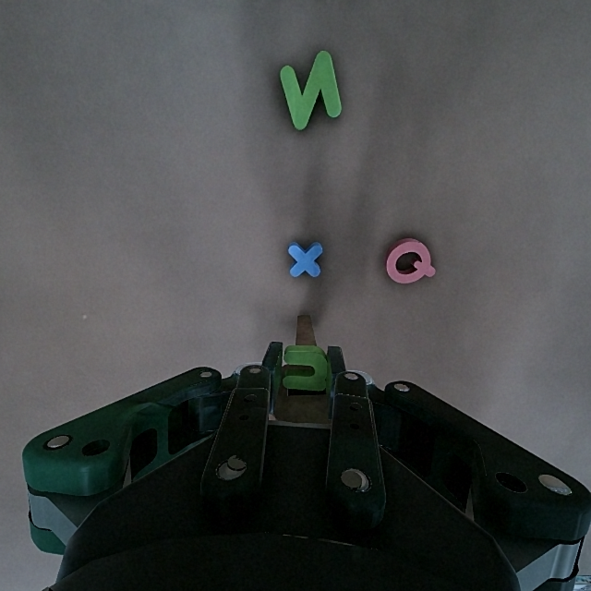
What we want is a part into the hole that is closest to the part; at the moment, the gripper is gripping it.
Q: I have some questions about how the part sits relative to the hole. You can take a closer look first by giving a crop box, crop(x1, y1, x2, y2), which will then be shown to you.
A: crop(250, 340, 360, 450)
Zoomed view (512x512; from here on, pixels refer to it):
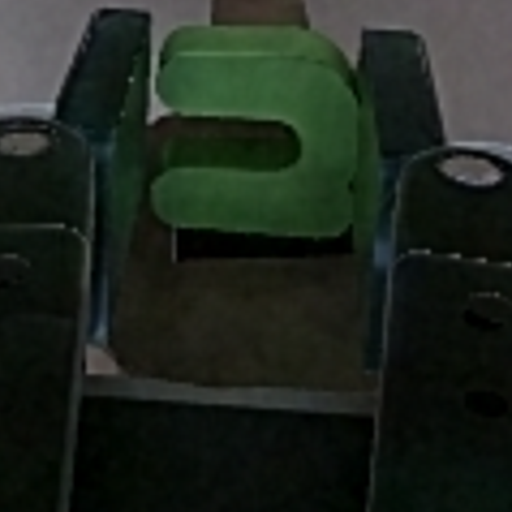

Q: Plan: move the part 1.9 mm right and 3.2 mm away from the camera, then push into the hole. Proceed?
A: Not yet. Swing the part's tail end 14° toward the camera, pivoting on its leading end. Twist it 3° counterclockwise, as seen from its tail end. Then make that move, and slide it straight in.

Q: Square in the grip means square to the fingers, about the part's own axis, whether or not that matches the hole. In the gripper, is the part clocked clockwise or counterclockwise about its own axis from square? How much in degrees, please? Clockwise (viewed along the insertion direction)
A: Counterclockwise, 1°

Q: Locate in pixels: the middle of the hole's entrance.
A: (273, 229)

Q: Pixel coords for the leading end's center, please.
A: (258, 219)

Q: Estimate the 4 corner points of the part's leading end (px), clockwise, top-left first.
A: (172, 199), (344, 202), (348, 240), (167, 236)

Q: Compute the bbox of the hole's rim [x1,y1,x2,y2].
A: [171, 199, 380, 260]

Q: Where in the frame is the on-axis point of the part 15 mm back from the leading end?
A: (259, 104)

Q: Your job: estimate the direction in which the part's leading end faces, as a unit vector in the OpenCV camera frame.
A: [0.00, 0.97, 0.23]

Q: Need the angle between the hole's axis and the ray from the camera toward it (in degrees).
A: 45°

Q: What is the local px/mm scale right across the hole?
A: 8.1

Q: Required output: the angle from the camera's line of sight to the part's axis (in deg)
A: 59°

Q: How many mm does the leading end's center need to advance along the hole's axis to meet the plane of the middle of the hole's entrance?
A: 4.8 mm

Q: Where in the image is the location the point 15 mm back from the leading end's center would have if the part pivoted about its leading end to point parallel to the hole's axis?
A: (256, 122)

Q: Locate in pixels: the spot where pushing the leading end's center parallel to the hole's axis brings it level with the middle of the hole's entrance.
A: (258, 248)
